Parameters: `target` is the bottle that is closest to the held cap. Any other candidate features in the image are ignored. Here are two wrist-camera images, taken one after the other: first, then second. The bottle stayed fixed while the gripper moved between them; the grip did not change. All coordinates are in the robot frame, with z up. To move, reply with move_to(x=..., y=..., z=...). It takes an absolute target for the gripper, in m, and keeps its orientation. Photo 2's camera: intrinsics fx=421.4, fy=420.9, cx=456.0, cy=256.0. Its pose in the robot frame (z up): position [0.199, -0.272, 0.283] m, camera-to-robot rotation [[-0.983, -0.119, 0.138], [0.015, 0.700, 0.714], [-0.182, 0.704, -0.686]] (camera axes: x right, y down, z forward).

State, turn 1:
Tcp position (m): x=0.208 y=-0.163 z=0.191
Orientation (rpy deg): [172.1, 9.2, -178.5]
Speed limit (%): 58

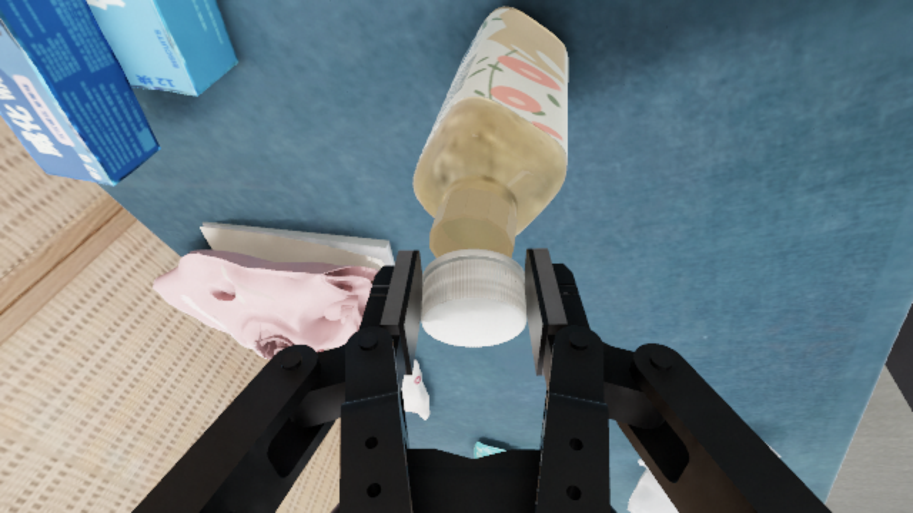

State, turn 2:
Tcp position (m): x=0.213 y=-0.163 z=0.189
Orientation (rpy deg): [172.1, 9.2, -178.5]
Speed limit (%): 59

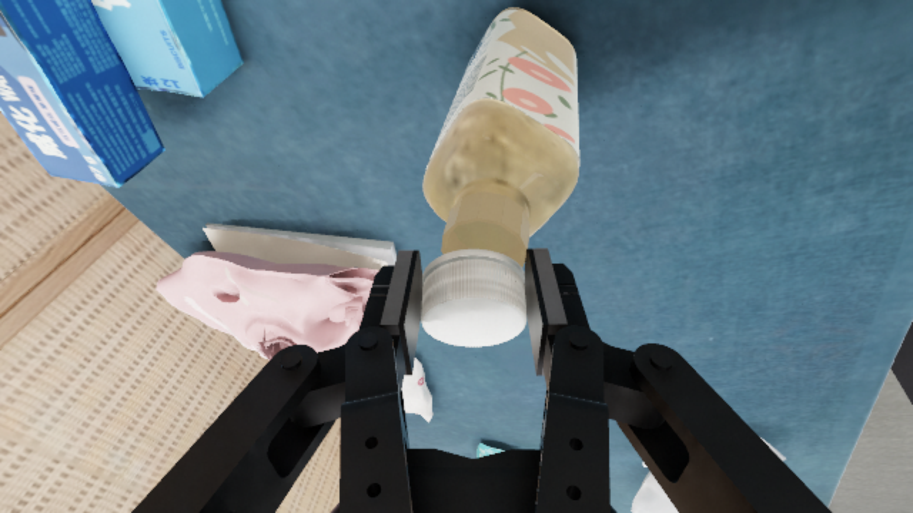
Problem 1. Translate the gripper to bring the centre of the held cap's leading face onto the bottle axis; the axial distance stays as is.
move_to(x=0.211, y=-0.170, z=0.189)
